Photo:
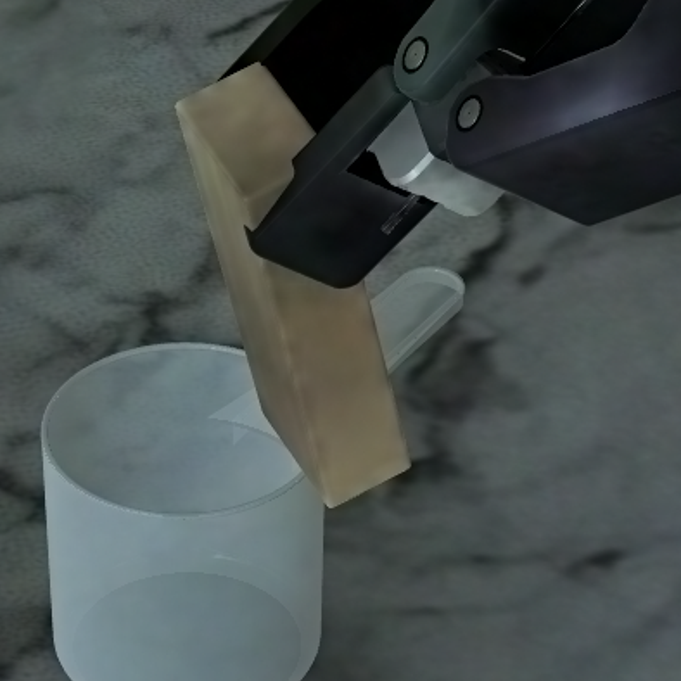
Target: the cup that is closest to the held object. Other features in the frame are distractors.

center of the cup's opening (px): [183, 426]
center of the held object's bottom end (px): [336, 440]
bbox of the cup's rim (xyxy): [48, 346, 318, 511]
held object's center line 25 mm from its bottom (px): [310, 342]
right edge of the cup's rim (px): [320, 426]
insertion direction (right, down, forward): [0.02, 0.81, 0.59]
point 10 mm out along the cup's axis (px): [182, 378]
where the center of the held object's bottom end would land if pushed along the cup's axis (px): [336, 463]
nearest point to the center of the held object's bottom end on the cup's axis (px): [183, 404]
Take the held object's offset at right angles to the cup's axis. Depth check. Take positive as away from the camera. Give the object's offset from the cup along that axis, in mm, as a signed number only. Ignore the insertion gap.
-10.0
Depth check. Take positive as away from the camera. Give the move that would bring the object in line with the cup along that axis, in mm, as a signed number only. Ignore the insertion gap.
+10.0
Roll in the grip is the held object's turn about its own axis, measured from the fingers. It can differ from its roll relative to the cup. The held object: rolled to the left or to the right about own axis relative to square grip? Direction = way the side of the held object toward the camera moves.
right
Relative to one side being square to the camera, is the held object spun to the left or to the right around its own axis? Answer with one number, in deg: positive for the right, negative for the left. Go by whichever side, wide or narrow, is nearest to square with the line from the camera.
16
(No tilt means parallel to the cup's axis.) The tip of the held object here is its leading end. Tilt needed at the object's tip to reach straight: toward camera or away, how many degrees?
Toward, 13°
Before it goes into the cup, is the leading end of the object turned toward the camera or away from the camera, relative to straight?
away
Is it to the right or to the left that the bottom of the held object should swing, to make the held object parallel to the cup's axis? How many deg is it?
10° left
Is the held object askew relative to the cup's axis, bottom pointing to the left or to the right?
right
